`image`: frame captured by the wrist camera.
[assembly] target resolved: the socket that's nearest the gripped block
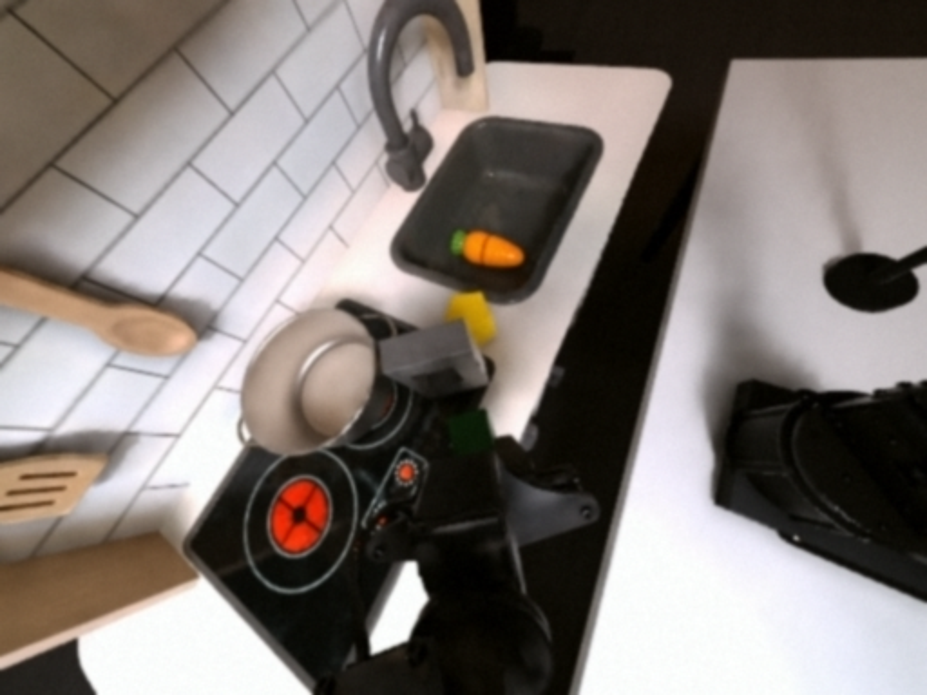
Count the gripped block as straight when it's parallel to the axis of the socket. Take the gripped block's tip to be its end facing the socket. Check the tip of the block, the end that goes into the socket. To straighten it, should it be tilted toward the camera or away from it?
Toward the camera

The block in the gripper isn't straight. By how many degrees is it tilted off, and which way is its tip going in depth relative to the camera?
5°, tip away from the camera

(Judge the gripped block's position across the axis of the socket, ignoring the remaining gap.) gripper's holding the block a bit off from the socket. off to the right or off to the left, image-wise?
to the right
